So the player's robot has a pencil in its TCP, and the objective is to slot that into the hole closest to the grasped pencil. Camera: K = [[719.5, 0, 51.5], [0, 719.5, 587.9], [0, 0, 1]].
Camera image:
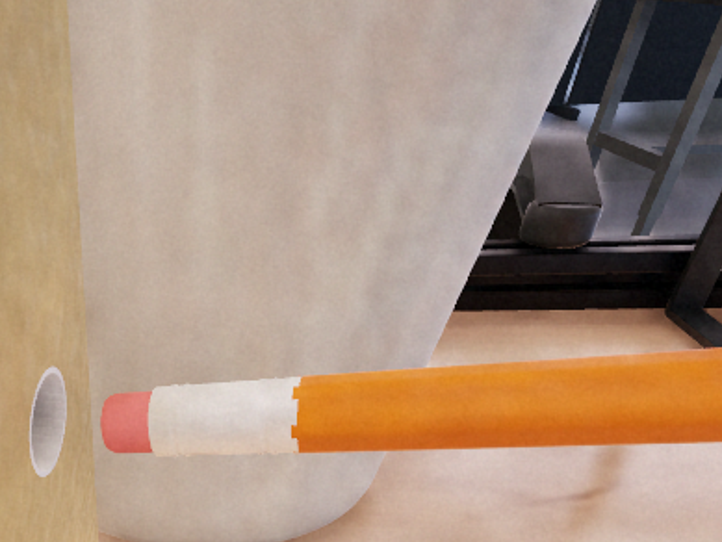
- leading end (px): [107, 424]
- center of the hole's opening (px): [49, 422]
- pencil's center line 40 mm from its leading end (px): [560, 403]
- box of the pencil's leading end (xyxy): [97, 394, 117, 453]
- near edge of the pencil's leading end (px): [97, 423]
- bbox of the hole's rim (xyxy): [31, 373, 64, 471]
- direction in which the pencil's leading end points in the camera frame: [-0.91, -0.05, 0.41]
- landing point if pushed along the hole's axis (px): [49, 417]
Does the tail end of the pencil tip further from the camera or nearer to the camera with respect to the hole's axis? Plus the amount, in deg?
nearer, 6°
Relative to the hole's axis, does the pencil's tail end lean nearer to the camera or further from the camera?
nearer
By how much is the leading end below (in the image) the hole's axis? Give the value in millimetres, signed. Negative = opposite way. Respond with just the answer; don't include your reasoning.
-0.5
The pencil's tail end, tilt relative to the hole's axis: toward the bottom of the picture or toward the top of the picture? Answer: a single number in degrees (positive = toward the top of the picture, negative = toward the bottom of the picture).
8
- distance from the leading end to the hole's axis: 0.5 mm
